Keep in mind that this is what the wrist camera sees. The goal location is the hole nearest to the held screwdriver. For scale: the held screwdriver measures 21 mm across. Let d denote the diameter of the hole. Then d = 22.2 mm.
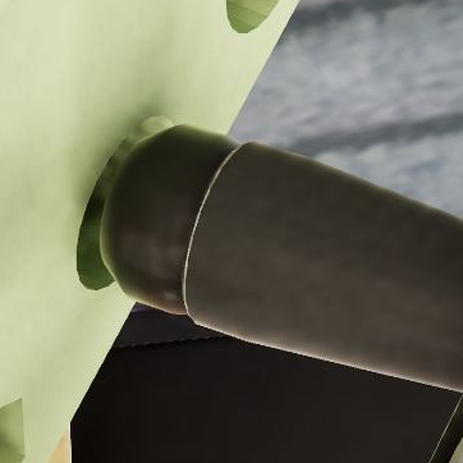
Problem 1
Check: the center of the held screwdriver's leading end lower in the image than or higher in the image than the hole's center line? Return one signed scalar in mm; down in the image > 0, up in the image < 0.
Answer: -0.1
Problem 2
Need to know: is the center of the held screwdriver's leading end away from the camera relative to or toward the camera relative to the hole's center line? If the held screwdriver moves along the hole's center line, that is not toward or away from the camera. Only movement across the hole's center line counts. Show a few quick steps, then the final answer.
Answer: Leading end at (122, 199), hole at (128, 204)
Gap along the axis ≈ 1.7 mm
Pushed straight in, it lands at (109, 194)
Its miss has a component of 21.4 px toward the camera
Scale that way ≈ 3.35 px/mm
Offset = 21.4 / 3.35 = 6.4 mm
So: Toward
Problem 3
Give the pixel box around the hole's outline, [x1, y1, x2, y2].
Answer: [76, 115, 177, 290]
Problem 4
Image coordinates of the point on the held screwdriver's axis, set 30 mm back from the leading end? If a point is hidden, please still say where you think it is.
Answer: (369, 278)
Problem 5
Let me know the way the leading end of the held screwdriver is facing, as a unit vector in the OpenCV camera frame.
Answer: [-0.90, -0.29, 0.32]
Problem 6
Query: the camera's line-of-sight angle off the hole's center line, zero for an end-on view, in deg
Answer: 68 degrees
